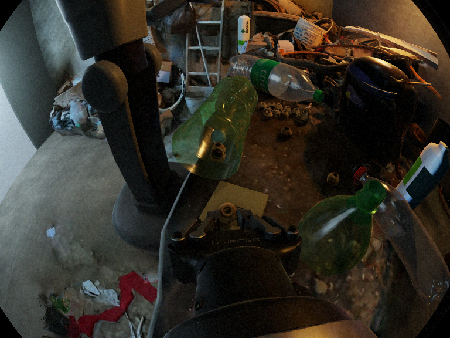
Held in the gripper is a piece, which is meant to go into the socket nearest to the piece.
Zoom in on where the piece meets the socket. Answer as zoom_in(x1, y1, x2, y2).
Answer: zoom_in(180, 170, 280, 270)
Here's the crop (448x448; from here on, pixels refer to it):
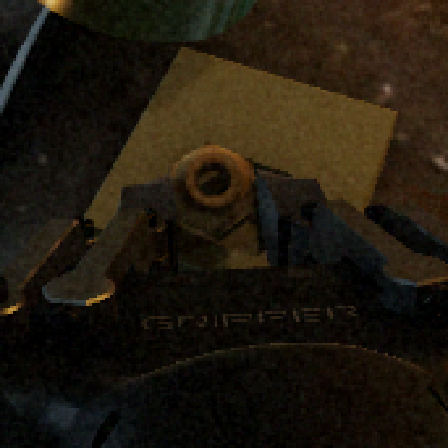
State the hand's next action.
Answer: Tilt the piece's rear end 4° left and 13° farther from the camera, pivoting on its lower end. Move the piece 10.5 mm right. Then guide it straight in.
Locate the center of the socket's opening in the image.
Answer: (248,205)
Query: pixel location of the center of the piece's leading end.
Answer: (212,197)
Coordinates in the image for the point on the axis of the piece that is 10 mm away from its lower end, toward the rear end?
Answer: (213,188)
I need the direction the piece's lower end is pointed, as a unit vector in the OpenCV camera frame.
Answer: [-0.02, 0.50, 0.86]
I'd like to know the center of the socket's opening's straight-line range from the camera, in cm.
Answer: 24.2 cm
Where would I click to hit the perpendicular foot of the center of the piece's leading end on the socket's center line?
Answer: (248,200)
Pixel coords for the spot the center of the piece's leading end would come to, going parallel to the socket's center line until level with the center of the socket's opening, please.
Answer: (212,203)
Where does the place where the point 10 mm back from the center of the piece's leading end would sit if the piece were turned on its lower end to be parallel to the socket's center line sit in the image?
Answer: (210,180)
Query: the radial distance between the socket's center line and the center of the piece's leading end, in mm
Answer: 10.6
